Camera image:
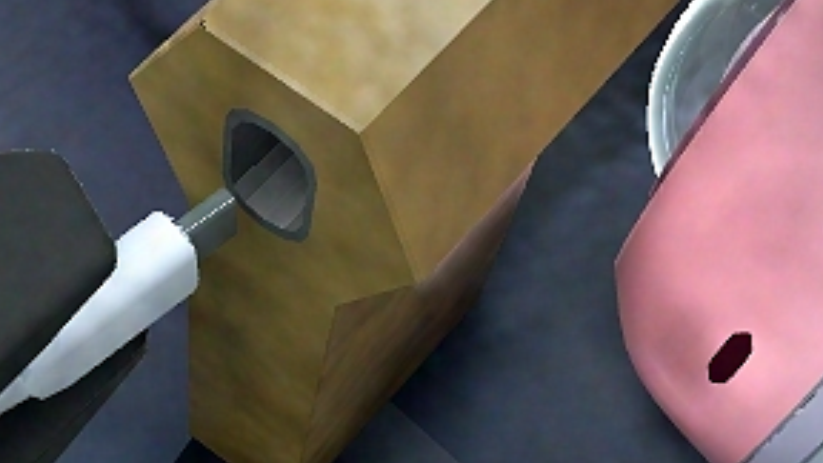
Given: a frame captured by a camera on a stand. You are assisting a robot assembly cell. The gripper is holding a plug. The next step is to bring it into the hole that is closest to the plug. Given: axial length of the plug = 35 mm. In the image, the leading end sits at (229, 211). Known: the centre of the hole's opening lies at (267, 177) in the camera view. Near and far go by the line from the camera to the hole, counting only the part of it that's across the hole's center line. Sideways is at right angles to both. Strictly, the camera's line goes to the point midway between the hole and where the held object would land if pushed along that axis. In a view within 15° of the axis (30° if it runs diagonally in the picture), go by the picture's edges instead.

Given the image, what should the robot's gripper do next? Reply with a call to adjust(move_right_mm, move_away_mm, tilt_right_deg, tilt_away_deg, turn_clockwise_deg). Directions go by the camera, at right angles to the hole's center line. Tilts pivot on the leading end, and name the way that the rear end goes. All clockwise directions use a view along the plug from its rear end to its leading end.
adjust(0.3, -5.7, 8, -8, 0)
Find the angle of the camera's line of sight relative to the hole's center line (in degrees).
63 degrees
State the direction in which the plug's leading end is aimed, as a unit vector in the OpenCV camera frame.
[0.78, -0.60, 0.19]
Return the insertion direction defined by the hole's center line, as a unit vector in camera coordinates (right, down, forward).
[0.66, -0.68, 0.33]
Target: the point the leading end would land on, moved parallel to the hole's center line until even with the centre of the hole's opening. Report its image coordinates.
(247, 193)
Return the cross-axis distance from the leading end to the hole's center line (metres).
0.0057 m
